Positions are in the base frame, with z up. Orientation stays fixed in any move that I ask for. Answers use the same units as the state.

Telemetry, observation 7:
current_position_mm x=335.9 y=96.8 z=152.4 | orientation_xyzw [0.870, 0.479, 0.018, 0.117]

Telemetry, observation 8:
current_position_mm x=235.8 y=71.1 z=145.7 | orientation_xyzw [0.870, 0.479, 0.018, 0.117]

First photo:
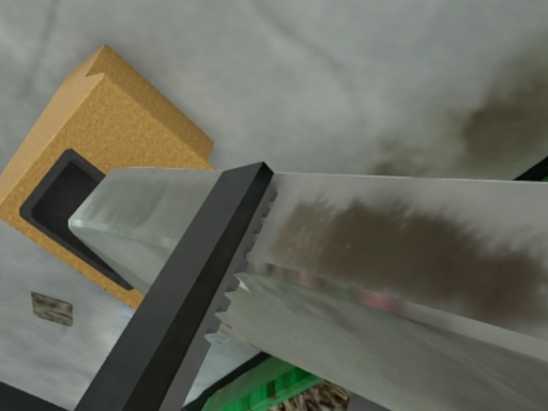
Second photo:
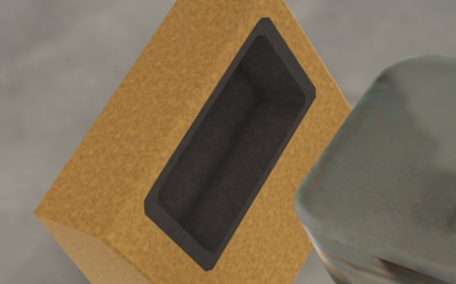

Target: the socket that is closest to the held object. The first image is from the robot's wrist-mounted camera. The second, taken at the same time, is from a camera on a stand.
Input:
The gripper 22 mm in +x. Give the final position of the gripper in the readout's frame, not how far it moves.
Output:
x=257.8 y=71.1 z=145.7
